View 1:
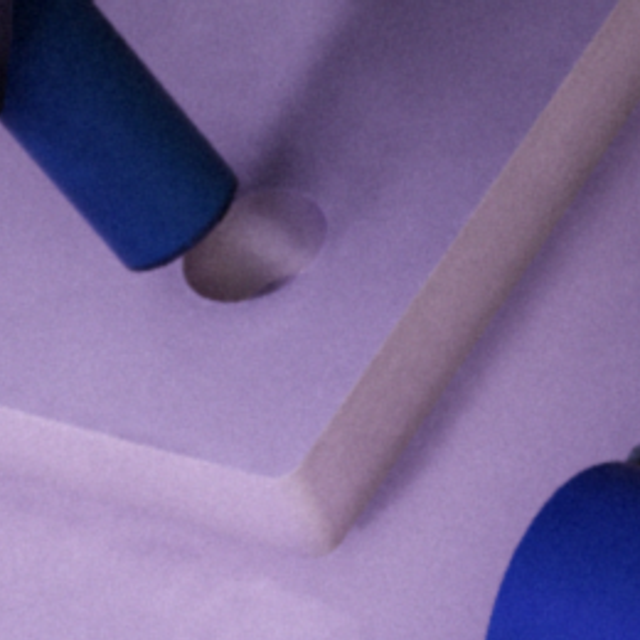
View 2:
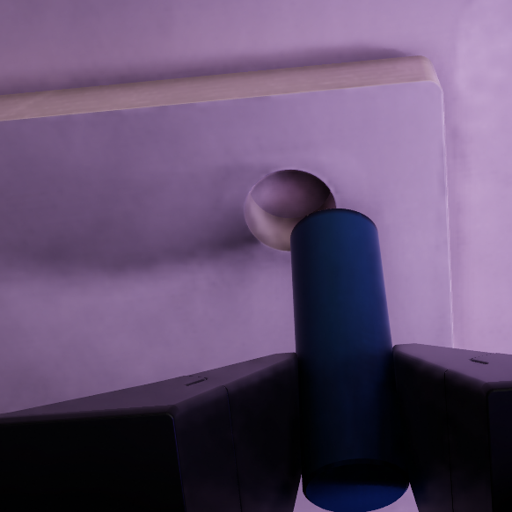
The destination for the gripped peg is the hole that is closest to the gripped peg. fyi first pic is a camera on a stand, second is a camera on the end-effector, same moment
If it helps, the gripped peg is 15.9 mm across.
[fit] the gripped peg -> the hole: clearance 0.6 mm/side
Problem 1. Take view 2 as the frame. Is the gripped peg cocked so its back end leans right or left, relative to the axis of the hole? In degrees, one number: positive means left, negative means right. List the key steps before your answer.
Leading end at (334, 236)
30 mm back along its center line: (346, 377)
If it were straight, that would be at (342, 329)
The difference has a component of 2.9 px right
At about 6.36 px/mm, that's 2.9 / 6.36 = 0.5 mm
Its back end leans asin(0.5 / 30) = 1° that way, so its leading end points left
Answer: -1
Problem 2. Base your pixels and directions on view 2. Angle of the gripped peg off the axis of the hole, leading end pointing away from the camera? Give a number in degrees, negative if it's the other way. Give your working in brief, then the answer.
If it were straight, the gripped peg would be seen about 29° from end-on
It's seen about 49° from end-on
Its back end leans 49 - 29 = 20° away from the camera, so its leading end points towards the camera
Answer: -20
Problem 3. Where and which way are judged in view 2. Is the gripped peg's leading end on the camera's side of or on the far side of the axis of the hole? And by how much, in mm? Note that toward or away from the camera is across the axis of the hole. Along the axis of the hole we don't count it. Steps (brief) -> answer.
View 2: leading end at (334, 236), hole at (290, 211)
View 1: leading end at (182, 223), hole at (253, 244)
Let g be the gap along the axis, d the offset away from view 2's camera, and s the offset to the right in view 2
s ≈ 7.9 mm
In view 2 it looks 4.5 mm out along the axis: 0.46 g + 0.89 d - 0.04 s = 4.5
In view 1 it looks 5.6 mm out along the axis: 0.76 g + 0.52 d - 0.38 s = 5.6
Solving: g = 11.8 mm, d = -0.7 mm
Answer: Camera's side, 0.7 mm
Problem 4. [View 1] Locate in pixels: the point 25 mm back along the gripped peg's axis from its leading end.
(42, 58)
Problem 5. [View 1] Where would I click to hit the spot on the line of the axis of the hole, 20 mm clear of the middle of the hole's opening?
(192, 119)
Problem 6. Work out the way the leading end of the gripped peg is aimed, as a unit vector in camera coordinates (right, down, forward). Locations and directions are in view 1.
[0.63, 0.65, 0.43]
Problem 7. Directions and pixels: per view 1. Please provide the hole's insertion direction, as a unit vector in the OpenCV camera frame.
[0.39, 0.61, 0.69]
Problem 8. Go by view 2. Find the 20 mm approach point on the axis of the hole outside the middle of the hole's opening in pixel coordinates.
(290, 264)
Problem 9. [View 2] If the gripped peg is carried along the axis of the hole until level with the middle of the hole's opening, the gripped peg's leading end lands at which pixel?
(331, 206)
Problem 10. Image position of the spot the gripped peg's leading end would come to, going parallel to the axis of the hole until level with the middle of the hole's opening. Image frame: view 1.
(219, 295)
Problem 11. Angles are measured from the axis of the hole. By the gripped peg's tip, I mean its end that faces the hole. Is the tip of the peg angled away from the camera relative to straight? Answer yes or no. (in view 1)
no
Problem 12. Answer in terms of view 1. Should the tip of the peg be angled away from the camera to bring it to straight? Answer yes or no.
yes
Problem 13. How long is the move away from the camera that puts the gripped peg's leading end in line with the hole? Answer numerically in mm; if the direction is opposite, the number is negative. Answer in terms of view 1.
5.1
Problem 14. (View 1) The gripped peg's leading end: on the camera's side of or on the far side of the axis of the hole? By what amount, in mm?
Camera's side, 5.1 mm
